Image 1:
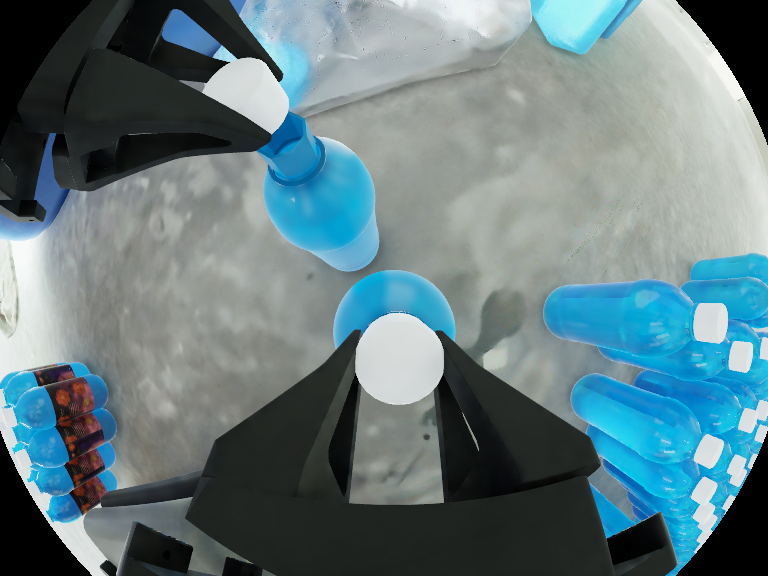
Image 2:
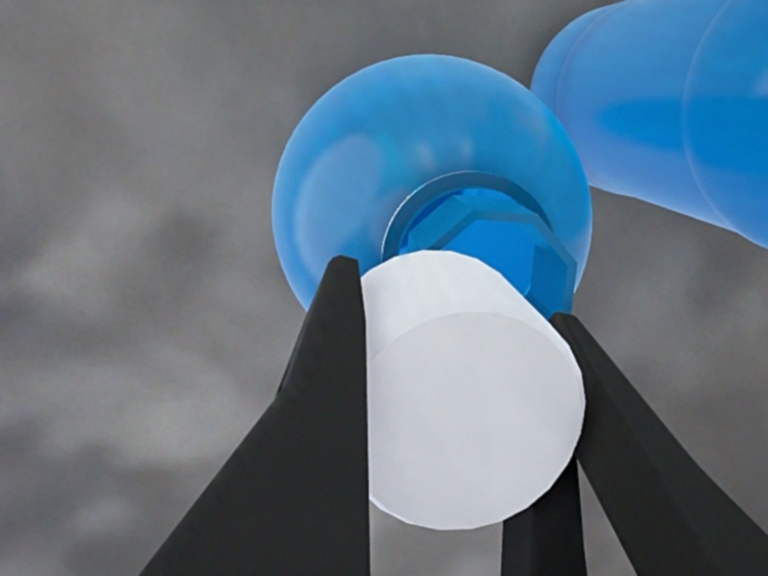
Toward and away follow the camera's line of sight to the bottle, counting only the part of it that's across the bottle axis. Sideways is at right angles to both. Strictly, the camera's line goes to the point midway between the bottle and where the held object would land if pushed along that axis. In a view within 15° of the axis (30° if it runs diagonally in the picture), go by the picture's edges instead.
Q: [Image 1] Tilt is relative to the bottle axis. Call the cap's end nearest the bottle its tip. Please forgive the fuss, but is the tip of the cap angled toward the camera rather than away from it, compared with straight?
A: No
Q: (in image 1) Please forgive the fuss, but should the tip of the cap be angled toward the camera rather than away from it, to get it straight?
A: Yes
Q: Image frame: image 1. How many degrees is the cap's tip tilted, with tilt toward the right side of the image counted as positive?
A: 5°
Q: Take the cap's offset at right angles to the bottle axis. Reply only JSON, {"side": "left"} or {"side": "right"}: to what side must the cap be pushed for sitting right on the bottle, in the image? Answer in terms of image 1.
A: {"side": "right"}
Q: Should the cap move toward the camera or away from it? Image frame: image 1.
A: toward
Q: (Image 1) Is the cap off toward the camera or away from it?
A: away
